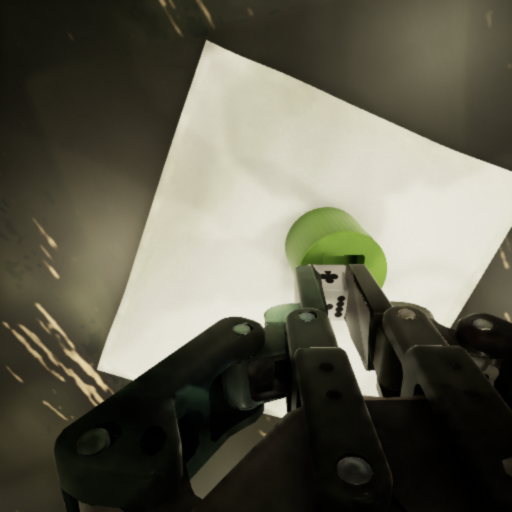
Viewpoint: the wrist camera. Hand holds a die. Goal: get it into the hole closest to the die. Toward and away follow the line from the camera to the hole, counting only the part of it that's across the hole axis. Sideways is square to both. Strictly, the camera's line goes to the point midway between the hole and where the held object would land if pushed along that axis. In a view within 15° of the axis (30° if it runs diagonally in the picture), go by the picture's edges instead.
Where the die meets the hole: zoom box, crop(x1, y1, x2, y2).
crop(230, 210, 370, 350)
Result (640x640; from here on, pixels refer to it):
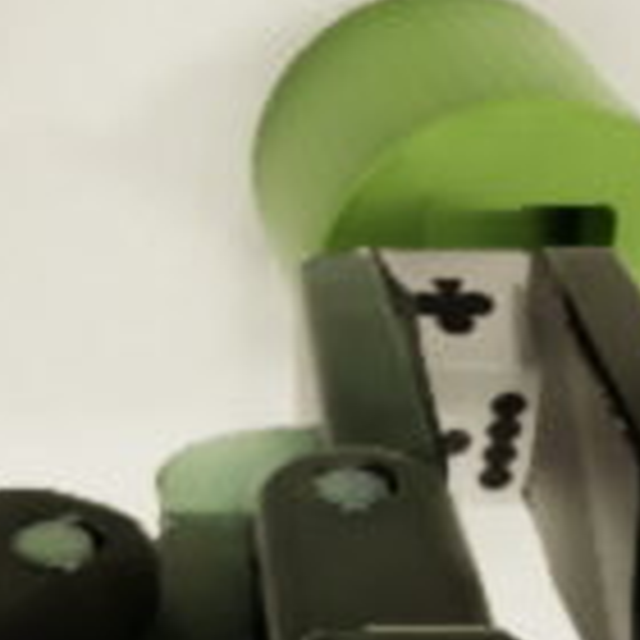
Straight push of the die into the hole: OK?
No. Swing the die's back end 10.7° right and 11.4° closer to the camera, pivoting on its leading end. Move the die 0.74 cm right and 0.44 cm farther from the camera. Then guide it straight in.
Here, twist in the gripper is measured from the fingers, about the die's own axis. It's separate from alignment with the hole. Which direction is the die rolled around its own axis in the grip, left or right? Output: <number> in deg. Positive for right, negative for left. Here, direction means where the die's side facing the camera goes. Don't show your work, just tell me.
0.5
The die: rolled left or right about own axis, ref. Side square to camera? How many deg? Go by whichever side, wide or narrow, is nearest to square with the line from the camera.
right, 15.3°
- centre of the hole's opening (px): (515, 298)
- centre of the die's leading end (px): (428, 315)
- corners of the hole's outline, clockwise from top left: (425, 211), (618, 203), (600, 380), (415, 389)
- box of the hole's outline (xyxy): [415, 203, 618, 389]
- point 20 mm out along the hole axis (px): (581, 405)
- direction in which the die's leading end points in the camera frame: [-0.02, -0.62, 0.79]
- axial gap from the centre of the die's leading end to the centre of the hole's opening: 0.29 cm
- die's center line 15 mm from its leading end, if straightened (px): (470, 396)
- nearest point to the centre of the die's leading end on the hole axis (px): (523, 312)
